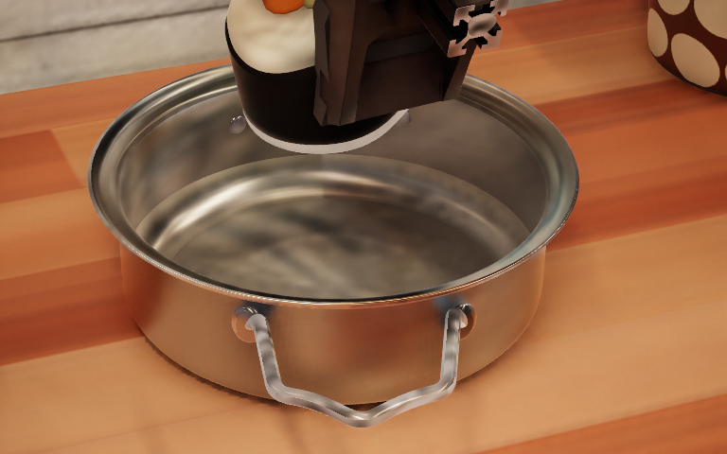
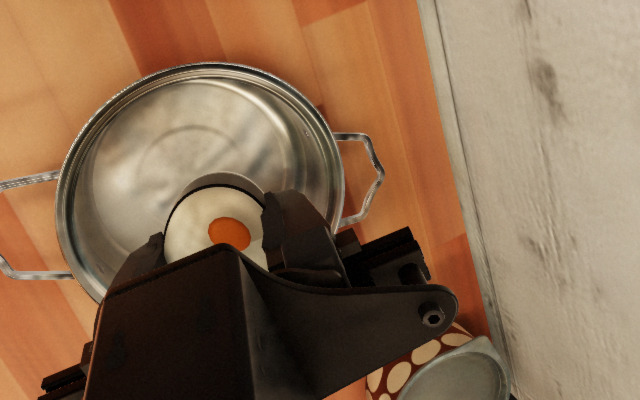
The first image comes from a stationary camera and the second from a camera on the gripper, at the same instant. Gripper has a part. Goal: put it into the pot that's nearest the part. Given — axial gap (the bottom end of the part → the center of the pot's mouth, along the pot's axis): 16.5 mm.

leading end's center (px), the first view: [337, 91]
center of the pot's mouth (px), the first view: [333, 166]
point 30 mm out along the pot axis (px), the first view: [335, 33]
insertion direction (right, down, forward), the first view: [-0.02, 0.84, 0.54]
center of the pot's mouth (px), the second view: [211, 208]
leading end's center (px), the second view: [227, 228]
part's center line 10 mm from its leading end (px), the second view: [226, 237]
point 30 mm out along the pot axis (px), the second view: [234, 245]
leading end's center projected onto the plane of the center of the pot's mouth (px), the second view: [215, 209]
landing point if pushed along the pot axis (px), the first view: [336, 162]
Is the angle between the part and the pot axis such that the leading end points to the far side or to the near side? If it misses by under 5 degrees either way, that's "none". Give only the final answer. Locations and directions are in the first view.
far side
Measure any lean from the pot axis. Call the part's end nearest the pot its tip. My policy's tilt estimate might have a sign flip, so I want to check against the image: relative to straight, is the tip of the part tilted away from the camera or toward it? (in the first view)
The tip is tilted away from the camera.
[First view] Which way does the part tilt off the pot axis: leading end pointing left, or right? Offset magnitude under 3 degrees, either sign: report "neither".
right
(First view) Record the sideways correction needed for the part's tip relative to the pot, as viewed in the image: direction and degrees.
Left, 8°
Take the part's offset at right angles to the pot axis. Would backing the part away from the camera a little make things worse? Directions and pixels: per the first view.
Yes
